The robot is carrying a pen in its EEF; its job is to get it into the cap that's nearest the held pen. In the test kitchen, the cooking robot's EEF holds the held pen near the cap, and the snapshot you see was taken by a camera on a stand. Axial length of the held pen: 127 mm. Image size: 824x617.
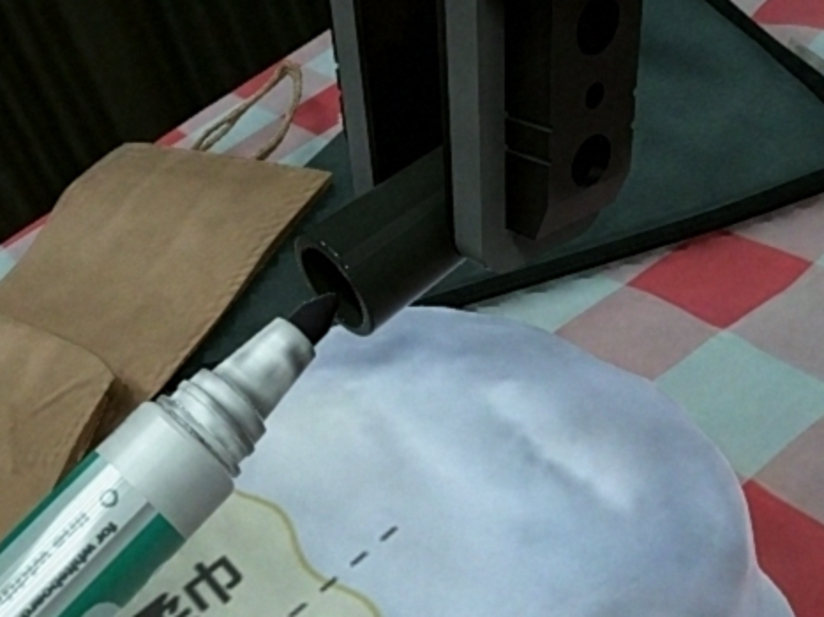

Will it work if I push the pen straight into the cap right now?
No. Tilt the pen's tail end 9 degrees toward the top of the picture, pivoting on its leading end. Shift the pen 3 mm to the far side. Then push it straight in.
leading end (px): [335, 297]
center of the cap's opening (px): [331, 287]
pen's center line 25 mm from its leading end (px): [201, 434]
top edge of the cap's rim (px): [303, 249]
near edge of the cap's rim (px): [345, 277]
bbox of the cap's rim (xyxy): [301, 247, 362, 326]
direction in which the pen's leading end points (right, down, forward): [0.68, -0.69, 0.22]
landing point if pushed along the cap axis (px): [344, 290]
